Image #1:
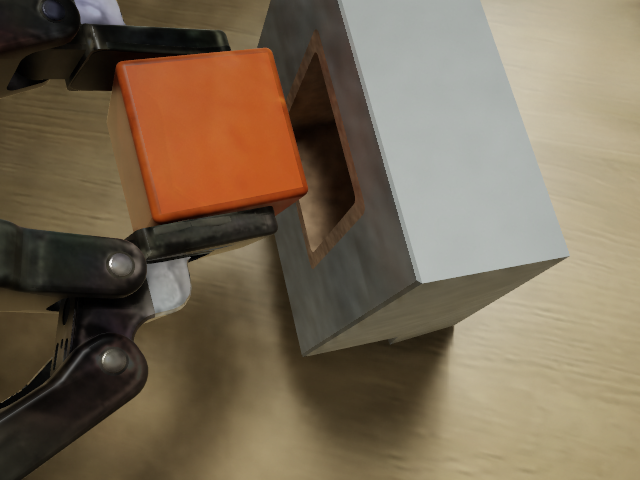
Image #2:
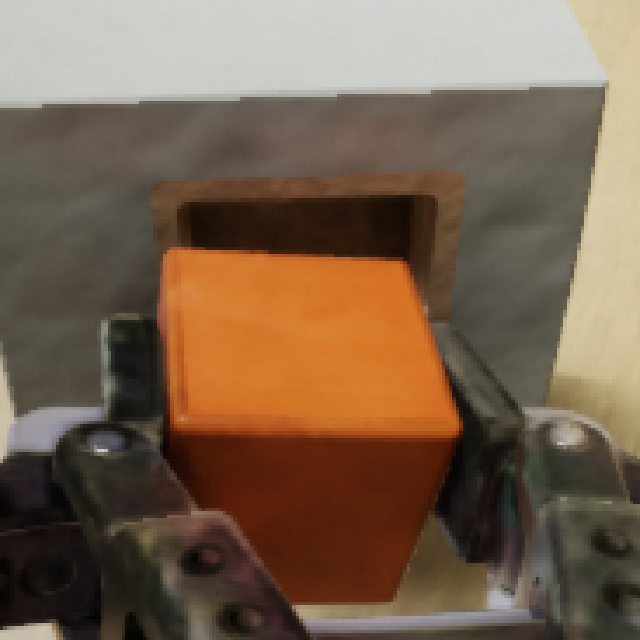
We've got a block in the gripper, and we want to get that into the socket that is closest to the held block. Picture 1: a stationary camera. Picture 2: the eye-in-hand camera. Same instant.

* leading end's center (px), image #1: x=270, y=142
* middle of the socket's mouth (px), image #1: x=313, y=159
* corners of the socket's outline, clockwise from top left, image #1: x=316, y=48, x=356, y=200, x=311, y=253, x=281, y=128
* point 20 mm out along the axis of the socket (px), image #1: x=244, y=167
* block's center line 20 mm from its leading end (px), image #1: x=200, y=153
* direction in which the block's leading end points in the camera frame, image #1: [0.90, -0.20, 0.39]
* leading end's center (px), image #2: x=270, y=345
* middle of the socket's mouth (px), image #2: x=307, y=297
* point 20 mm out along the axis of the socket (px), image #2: x=311, y=381
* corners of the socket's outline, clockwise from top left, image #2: x=176, y=201, x=438, y=192, x=419, y=379, x=190, y=385
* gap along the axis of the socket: 11.2 mm
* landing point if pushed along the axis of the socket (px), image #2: x=269, y=299
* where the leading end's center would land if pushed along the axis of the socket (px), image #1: x=308, y=139
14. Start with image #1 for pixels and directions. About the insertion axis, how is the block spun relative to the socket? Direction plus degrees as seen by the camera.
CW 10°
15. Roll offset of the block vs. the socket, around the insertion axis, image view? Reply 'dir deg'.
cw 10
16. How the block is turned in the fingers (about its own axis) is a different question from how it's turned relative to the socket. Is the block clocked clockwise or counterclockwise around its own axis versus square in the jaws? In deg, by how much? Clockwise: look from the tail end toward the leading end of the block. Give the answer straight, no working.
clockwise, 1°
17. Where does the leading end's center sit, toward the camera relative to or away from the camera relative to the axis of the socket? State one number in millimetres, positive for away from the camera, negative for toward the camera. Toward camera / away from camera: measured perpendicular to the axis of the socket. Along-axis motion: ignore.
+2.9
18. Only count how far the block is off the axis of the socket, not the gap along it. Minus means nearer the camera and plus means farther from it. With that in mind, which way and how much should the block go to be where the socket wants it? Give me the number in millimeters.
-2.9 mm
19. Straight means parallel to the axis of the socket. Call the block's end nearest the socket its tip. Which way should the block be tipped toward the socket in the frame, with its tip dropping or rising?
dropping
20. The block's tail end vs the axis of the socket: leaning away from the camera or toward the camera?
toward
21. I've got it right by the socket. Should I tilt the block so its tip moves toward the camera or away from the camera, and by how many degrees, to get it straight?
Tip toward the camera, 5°
